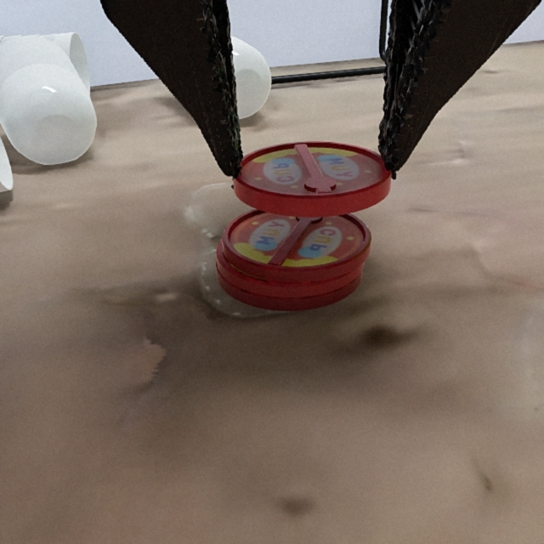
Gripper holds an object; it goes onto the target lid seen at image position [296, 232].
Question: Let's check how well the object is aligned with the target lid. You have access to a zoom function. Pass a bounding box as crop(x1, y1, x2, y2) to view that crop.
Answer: crop(180, 90, 460, 370)
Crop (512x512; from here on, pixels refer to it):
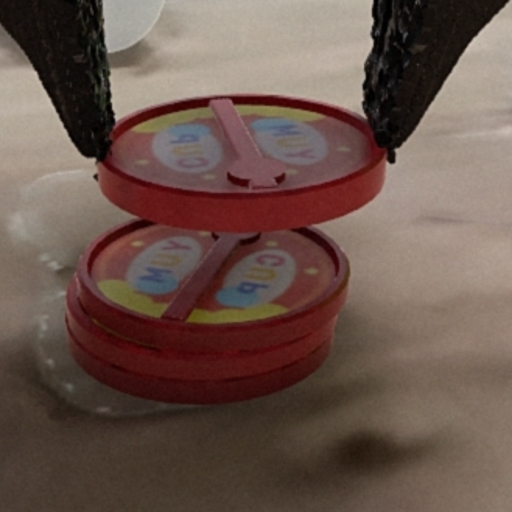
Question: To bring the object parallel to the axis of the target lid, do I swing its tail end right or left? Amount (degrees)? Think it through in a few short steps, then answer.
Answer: Lower end at (240, 172)
10 mm back along its center line: (240, 118)
If it were straight, that would be at (241, 118)
The difference has a component of 0.6 px left
At about 5.87 px/mm, that's 0.6 / 5.87 = 0.1 mm
Its tail end leans asin(0.1 / 10) = 1° that way, so its lower end points right
Answer: Right, 1°
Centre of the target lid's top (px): (212, 260)
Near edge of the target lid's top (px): (210, 330)
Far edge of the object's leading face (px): (239, 124)
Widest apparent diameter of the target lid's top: 276 px
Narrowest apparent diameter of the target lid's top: 125 px
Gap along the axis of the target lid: 17.2 mm
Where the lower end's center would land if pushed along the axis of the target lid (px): (239, 260)
